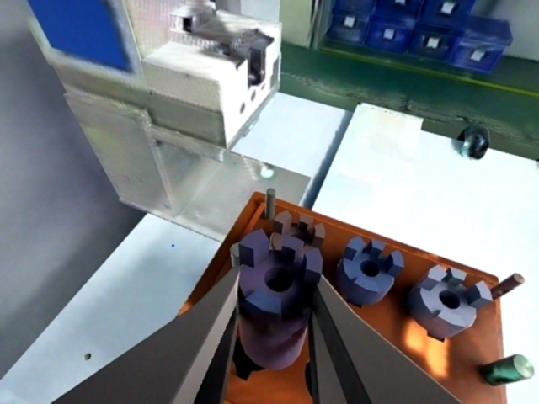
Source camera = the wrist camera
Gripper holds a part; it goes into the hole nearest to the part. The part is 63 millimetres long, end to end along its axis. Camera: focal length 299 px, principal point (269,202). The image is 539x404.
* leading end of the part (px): (272,337)
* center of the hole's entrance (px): (253,342)
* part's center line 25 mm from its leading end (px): (273,313)
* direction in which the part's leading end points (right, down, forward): [-0.02, 0.72, 0.69]
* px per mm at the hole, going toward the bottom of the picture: 2.1
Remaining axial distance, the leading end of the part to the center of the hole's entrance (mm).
Unclear from nearly end-on: roughly 7 to 25 mm. A look from the side would settle it.
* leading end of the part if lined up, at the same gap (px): (253,336)
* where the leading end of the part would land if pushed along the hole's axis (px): (271,343)
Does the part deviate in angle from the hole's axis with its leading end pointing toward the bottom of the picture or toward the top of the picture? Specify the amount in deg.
7 degrees down
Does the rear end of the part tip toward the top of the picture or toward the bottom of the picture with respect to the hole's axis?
up
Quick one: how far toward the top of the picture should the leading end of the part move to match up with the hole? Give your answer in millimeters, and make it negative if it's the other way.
0
